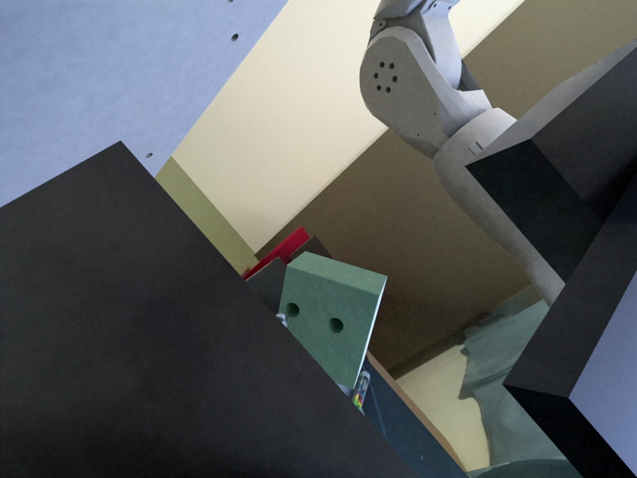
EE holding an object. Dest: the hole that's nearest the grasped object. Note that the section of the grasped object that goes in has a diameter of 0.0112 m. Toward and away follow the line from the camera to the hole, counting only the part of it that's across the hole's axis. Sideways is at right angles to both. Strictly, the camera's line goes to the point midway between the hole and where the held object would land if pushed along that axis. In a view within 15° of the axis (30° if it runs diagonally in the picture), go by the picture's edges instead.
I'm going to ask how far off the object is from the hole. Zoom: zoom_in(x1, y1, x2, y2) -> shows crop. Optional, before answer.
zoom_in(240, 270, 340, 370)
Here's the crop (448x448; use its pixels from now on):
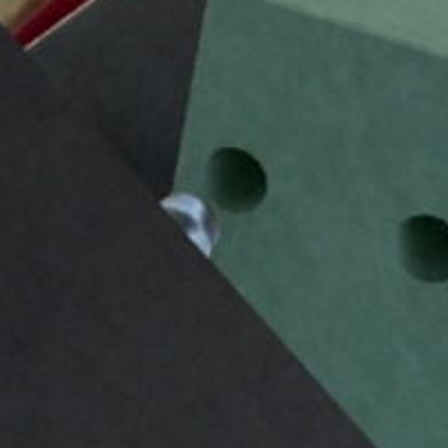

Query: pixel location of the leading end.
[185, 225]

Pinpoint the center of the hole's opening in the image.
[234, 180]

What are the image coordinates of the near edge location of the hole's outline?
[255, 157]

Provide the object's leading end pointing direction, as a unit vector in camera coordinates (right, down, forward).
[0.08, -0.10, 0.99]

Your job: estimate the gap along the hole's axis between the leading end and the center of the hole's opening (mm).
29.4

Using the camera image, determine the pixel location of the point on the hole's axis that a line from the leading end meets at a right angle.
[164, 256]

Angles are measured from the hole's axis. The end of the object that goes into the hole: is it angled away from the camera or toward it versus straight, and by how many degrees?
Away from the camera, 15°

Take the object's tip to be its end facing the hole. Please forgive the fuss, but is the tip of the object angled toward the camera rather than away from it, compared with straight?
No

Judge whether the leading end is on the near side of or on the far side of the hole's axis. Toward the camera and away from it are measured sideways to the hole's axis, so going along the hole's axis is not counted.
Near side

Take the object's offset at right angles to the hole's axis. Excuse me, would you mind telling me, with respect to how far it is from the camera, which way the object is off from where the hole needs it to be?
Too near the camera

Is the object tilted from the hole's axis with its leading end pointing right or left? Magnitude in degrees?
5° left
